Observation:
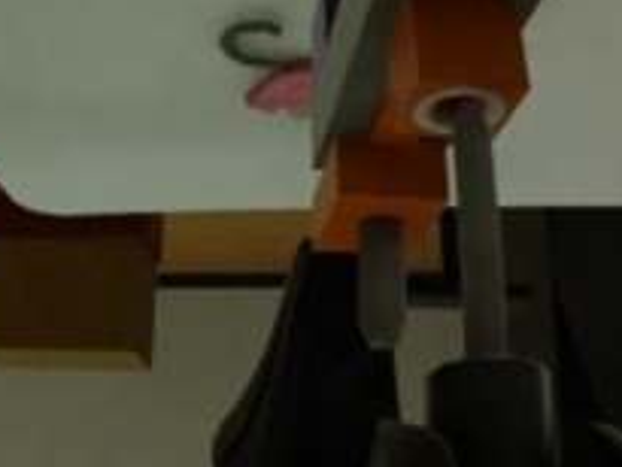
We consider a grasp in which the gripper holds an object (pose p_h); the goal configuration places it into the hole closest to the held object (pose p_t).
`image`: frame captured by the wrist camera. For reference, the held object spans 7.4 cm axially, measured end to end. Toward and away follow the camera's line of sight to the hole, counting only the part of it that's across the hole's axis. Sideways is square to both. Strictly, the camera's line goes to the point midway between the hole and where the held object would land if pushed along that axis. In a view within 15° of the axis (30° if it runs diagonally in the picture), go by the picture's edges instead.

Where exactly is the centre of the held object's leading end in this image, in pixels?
(468, 102)

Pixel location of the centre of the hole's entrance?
(459, 112)

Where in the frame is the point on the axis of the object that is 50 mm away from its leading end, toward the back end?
(488, 440)

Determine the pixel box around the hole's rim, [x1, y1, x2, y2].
[428, 96, 491, 126]

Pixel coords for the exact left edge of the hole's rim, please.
(428, 115)

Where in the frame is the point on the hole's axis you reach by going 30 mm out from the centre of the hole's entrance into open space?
(474, 295)

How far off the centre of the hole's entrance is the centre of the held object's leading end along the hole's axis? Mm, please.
2.1 mm

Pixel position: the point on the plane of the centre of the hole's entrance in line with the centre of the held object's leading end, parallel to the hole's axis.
(466, 90)

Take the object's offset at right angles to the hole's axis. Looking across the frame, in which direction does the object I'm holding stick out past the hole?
To the right.

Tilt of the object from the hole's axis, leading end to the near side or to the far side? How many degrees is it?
Near side, 1 deg

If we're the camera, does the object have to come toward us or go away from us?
away from us

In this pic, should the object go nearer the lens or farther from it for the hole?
Farther

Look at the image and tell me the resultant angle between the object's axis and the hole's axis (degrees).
1 deg
